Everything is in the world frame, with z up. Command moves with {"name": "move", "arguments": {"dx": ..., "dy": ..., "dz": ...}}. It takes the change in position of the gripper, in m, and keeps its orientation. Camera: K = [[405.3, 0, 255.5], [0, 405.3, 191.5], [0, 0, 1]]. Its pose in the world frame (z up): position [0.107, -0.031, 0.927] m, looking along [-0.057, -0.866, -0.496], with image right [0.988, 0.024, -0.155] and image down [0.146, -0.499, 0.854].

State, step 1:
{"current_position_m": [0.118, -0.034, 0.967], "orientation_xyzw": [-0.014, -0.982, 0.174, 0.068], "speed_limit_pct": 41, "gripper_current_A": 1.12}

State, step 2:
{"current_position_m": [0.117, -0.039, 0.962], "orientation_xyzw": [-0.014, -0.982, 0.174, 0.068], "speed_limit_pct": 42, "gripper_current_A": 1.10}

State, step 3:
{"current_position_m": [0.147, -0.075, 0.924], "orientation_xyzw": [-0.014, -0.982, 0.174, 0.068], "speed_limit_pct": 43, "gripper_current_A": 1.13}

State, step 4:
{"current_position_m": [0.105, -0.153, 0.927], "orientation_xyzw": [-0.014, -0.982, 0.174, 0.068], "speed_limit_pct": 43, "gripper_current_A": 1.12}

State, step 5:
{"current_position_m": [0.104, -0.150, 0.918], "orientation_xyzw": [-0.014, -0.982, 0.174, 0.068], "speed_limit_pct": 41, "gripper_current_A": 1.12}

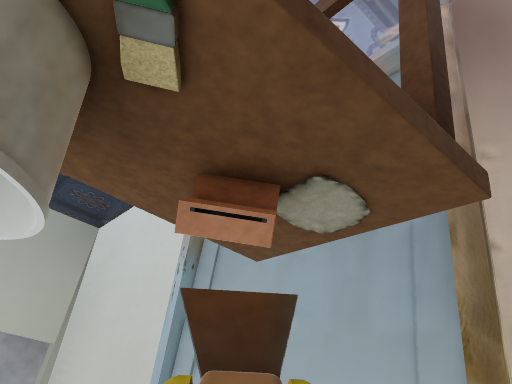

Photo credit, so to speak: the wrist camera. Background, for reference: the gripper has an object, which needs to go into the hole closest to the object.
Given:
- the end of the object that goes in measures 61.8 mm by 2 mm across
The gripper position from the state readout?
[0.104, -0.150, 0.918]
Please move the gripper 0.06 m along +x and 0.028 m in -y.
{"name": "move", "arguments": {"dx": 0.060, "dy": -0.028, "dz": 0.000}}
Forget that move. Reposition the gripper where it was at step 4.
{"name": "move", "arguments": {"dx": 0.001, "dy": -0.003, "dz": 0.009}}
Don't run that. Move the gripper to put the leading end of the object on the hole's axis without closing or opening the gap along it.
{"name": "move", "arguments": {"dx": -0.030, "dy": 0.012, "dz": -0.020}}
